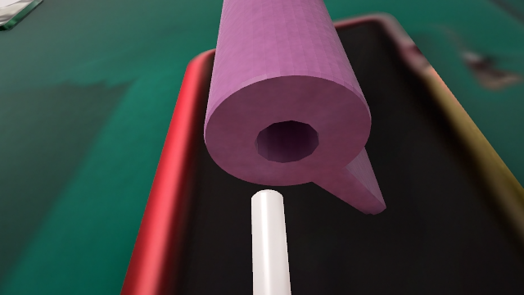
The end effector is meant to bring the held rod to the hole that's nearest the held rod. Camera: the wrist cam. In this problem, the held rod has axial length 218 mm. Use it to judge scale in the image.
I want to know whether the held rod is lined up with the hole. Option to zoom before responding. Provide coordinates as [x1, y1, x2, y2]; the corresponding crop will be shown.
[150, 45, 400, 295]
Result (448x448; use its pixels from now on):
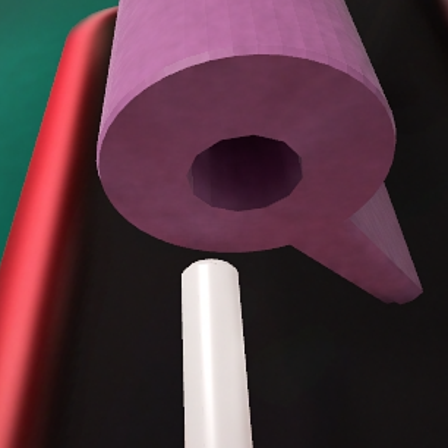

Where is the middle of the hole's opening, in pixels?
[245, 176]

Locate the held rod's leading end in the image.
[209, 266]

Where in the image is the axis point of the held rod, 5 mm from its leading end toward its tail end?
[212, 327]

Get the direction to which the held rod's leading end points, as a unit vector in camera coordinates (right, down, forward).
[-0.04, -0.86, 0.50]

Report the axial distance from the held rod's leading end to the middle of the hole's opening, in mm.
3 mm

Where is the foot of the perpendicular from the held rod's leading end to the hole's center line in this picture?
[249, 211]

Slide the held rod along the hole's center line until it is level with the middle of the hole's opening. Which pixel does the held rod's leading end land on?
[207, 234]

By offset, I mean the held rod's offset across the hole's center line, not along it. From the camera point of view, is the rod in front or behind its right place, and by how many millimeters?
Behind, 7 mm

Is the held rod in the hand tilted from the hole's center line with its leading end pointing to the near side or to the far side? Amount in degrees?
Near side, 9°

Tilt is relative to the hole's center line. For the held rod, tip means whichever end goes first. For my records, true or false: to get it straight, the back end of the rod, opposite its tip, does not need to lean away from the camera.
True

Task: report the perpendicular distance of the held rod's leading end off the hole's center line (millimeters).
8 mm
